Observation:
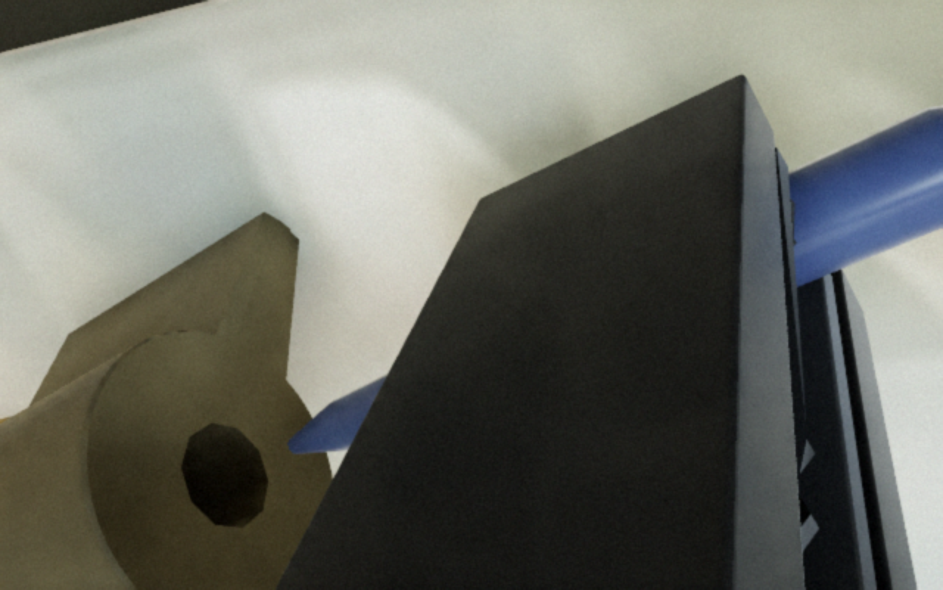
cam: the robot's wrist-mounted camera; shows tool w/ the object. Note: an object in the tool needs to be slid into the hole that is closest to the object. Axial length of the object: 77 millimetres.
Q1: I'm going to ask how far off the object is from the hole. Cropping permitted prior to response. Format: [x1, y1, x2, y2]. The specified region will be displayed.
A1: [120, 230, 450, 560]
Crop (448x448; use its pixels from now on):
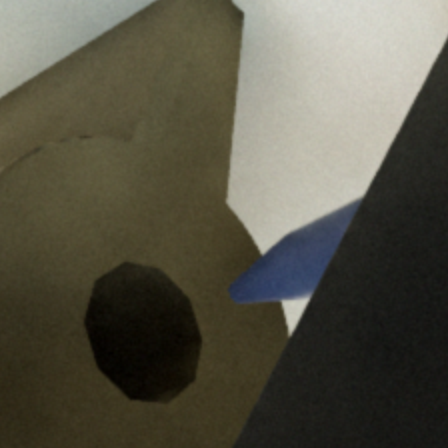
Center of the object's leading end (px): (236, 293)
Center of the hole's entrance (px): (146, 331)
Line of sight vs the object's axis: 52°
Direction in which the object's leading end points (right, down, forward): [-0.83, 0.39, 0.40]
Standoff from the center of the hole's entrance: 5.5 mm
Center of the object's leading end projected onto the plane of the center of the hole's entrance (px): (193, 311)

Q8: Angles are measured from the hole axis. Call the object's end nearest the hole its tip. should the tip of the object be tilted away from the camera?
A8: yes

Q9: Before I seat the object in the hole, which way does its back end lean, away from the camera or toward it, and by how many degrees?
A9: Away from the camera, by 4 degrees.

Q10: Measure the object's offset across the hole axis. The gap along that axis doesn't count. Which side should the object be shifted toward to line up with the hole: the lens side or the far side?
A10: the lens side

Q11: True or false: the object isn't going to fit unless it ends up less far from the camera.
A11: True
